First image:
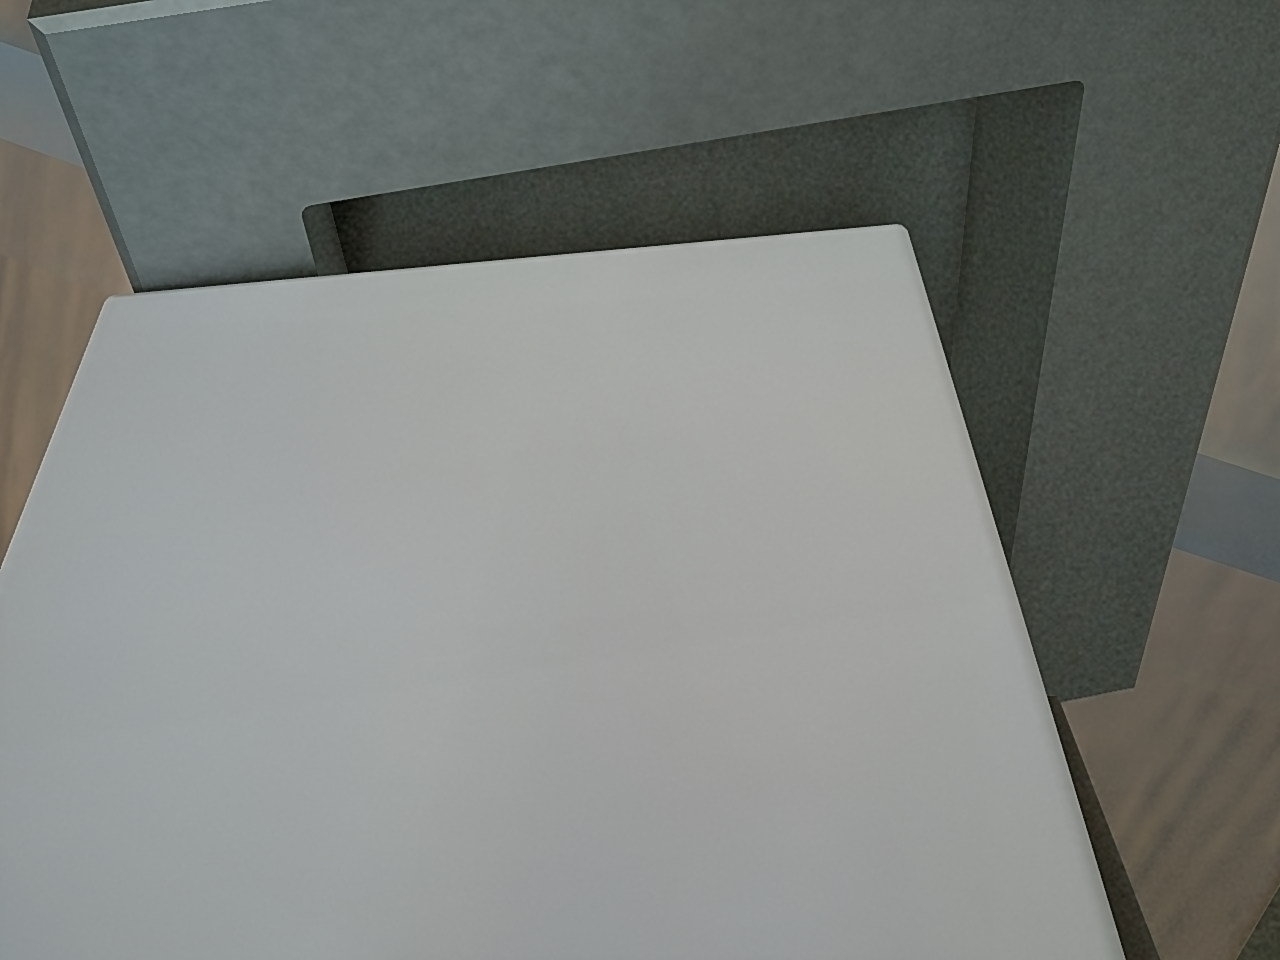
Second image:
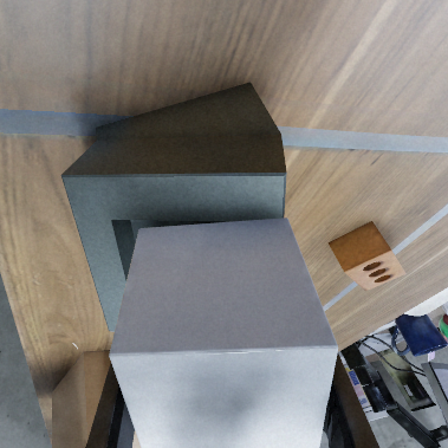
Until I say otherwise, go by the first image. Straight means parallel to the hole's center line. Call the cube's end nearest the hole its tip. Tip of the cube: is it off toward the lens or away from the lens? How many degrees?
Away from the lens, 2°
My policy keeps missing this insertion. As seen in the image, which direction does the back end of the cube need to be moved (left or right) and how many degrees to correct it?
Right, 8 degrees
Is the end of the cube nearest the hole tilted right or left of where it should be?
right
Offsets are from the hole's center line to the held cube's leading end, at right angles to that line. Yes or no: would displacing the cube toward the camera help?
Yes
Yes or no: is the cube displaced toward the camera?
No
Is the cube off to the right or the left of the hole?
It's off to the left.
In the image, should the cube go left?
No
